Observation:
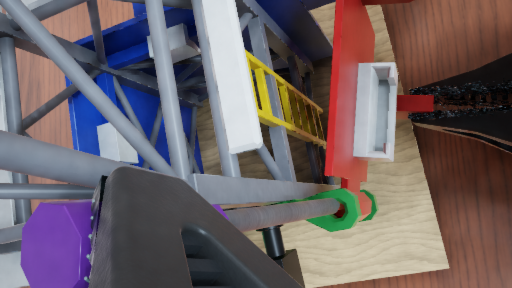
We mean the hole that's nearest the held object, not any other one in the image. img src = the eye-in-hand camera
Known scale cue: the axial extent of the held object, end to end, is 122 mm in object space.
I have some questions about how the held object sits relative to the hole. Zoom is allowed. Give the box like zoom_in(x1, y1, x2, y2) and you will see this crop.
zoom_in(280, 150, 380, 250)
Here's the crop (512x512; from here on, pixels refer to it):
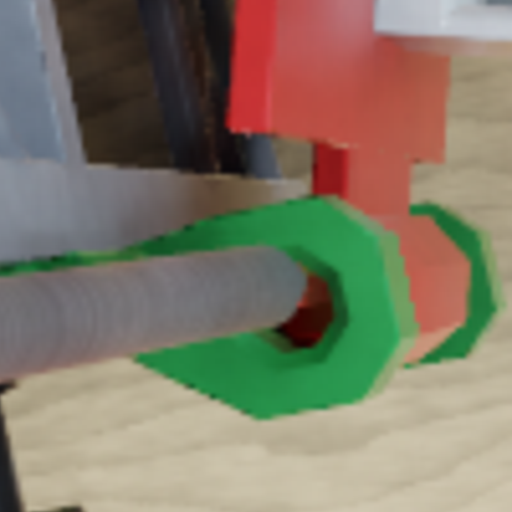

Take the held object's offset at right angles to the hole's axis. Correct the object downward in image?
Yes

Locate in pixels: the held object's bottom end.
(293,281)

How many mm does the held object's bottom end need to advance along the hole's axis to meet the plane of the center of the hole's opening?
Unclear when looking along the axis: roughly 0 to 9 mm. A look from the side would settle it.

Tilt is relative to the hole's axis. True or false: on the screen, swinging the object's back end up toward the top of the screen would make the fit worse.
False

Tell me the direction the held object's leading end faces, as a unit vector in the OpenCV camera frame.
[0.52, 0.05, 0.85]
